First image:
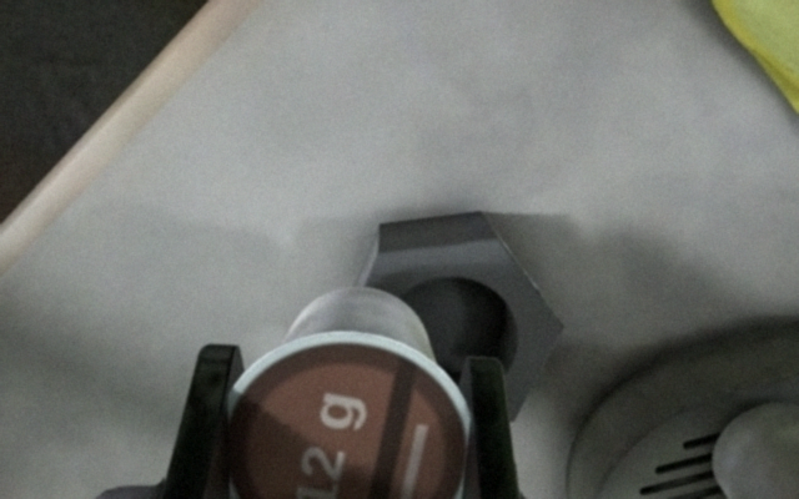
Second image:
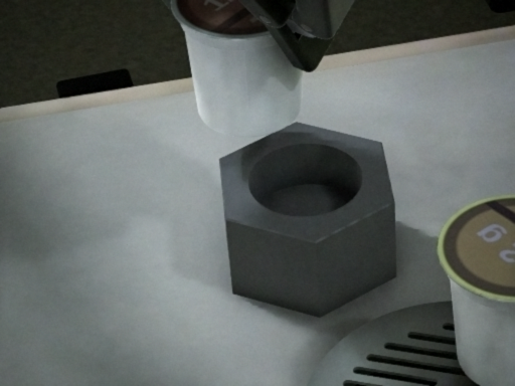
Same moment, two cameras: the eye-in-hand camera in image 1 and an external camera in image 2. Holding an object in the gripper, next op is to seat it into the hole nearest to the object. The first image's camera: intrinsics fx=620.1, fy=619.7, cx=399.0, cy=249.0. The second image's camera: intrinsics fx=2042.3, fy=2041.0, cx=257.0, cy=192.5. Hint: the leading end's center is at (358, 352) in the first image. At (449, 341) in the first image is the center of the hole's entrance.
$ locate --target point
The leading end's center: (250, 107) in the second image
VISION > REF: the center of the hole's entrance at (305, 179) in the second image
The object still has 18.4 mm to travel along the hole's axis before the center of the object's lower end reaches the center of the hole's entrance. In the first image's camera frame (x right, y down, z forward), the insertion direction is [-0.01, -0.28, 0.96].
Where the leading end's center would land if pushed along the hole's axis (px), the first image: (362, 324)

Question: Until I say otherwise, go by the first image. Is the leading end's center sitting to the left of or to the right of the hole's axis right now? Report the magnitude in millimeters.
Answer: 24.5 mm left

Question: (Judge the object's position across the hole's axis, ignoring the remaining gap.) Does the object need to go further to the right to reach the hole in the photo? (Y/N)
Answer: Y
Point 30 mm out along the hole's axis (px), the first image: (460, 394)
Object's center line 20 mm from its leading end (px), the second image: (247, 60)
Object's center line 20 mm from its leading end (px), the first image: (354, 389)

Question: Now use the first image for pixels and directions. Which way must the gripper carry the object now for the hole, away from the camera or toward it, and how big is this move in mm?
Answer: Away from the camera, 7.1 mm.

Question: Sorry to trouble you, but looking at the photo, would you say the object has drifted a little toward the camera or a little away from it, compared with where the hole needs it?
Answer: toward
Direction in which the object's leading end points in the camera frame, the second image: [0.05, 0.78, 0.62]
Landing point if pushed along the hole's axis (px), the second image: (253, 149)

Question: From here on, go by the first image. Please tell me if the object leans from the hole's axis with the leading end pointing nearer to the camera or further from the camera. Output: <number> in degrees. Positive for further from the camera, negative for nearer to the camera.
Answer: 1

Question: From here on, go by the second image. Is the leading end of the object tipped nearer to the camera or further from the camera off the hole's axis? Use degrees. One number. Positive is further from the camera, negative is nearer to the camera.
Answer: -1

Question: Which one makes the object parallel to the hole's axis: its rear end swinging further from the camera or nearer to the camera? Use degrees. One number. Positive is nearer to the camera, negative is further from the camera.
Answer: 1

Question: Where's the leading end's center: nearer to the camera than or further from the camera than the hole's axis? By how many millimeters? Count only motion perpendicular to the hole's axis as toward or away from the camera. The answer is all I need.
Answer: 18.8 mm further
